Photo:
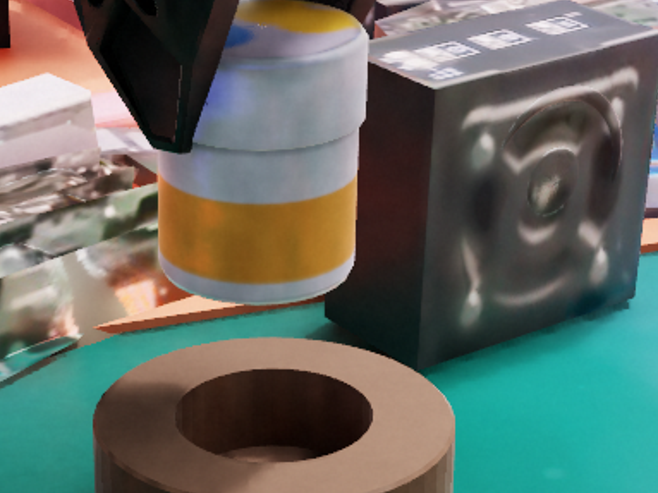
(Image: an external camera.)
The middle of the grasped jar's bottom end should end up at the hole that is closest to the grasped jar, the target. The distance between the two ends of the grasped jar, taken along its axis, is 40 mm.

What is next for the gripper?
Move the grasped jar 2.8 mm right and 2.4 mm towards the camera. Then slide it straight in.
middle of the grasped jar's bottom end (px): (256, 264)
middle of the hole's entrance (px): (273, 413)
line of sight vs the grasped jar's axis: 66 deg
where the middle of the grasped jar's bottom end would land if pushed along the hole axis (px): (256, 406)
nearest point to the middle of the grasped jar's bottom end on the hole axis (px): (274, 271)
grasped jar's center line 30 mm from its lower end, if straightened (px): (256, 84)
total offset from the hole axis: 3.7 mm
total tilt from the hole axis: 1 deg
